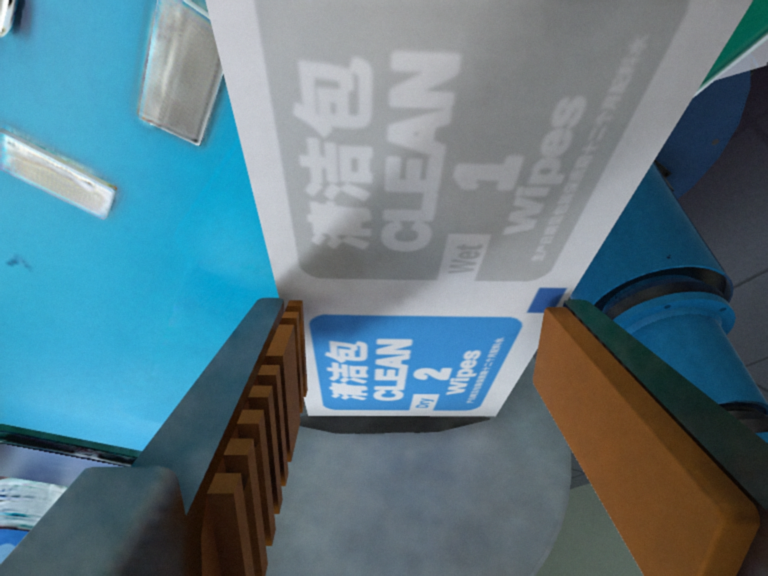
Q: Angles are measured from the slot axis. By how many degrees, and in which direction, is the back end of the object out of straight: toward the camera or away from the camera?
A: 3°, toward the camera
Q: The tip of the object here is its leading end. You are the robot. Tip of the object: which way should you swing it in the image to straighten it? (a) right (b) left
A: a
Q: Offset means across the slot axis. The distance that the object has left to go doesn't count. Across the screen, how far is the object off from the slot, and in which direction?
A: 3.7 mm to the right
